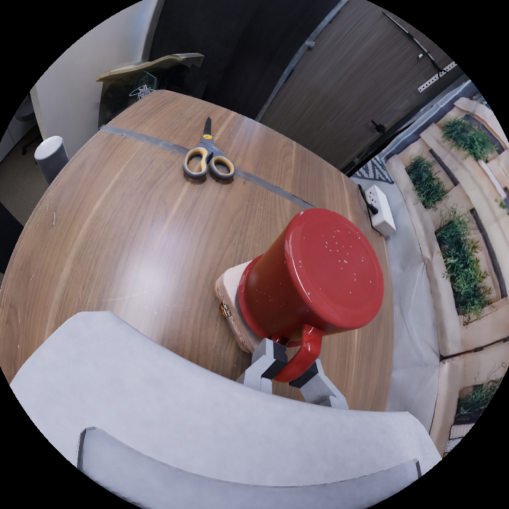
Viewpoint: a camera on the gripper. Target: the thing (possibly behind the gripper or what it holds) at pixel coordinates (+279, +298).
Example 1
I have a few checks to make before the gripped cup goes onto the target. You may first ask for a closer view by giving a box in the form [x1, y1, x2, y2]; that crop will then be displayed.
[140, 190, 420, 470]
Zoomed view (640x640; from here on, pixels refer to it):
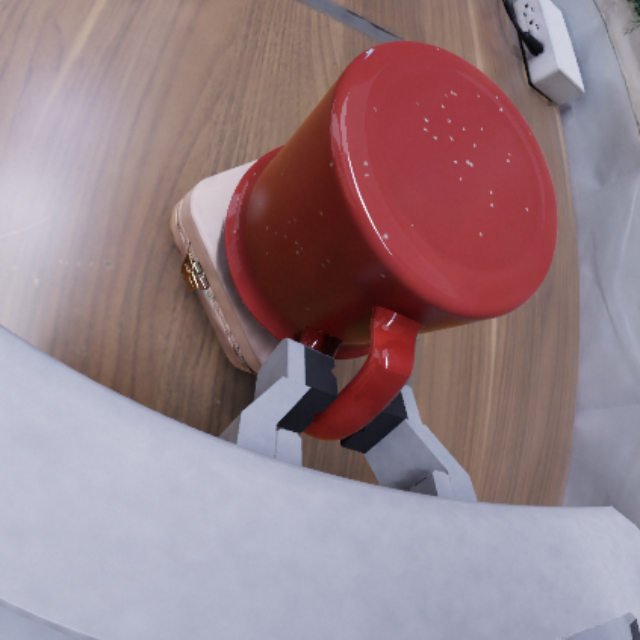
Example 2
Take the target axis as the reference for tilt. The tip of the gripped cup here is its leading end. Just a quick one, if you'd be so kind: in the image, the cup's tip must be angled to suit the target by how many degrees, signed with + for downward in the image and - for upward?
-7°
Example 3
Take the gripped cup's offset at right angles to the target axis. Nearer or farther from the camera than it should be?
nearer
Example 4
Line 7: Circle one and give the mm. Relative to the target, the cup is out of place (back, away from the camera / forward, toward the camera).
Forward, toward the camera, 8.9 mm
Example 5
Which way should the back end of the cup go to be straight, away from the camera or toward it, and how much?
Away from the camera, 4 degrees.
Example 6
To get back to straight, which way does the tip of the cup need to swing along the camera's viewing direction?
Toward the camera
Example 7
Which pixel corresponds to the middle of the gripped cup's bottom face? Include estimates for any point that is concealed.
(335, 244)
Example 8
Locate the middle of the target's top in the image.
(317, 247)
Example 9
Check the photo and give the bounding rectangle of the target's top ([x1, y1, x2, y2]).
[196, 137, 412, 377]
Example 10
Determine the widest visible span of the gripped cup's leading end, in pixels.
224
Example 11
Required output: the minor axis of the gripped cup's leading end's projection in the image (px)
193
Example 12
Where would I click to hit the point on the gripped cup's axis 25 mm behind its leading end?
(367, 226)
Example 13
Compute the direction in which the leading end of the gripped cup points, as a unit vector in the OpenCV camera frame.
[-0.32, 0.45, 0.84]
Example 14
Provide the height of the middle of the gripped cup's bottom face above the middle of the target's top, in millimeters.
26.8
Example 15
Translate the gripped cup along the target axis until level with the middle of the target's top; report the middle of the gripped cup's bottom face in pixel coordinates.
(302, 253)
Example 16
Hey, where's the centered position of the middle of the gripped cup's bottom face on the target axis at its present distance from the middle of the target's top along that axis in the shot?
(351, 237)
